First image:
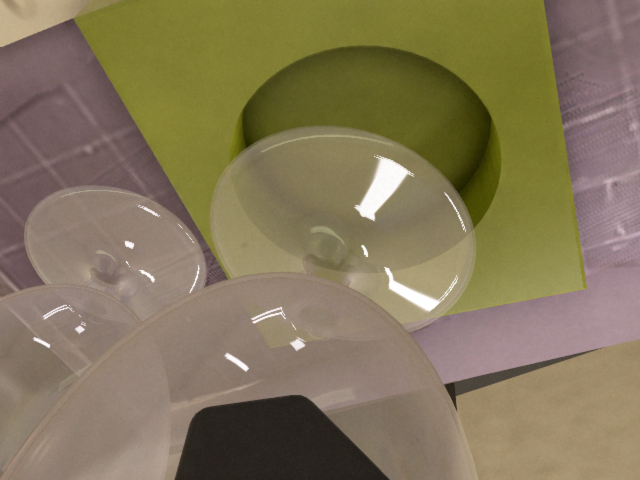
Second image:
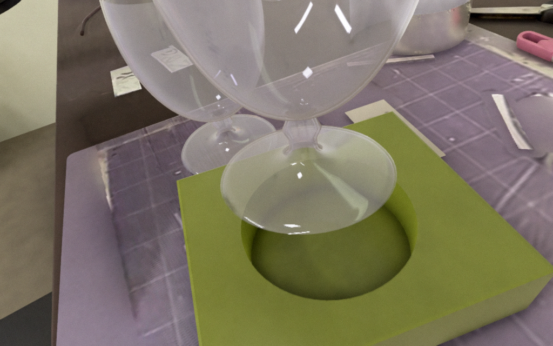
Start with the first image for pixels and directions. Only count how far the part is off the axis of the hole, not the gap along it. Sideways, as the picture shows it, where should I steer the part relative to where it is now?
Further right
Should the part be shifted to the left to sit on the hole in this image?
No
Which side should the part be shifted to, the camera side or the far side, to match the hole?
The camera side, 6.2 mm.
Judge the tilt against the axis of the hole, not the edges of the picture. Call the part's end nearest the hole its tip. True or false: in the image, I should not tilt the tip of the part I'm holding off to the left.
False
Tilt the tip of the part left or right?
Left
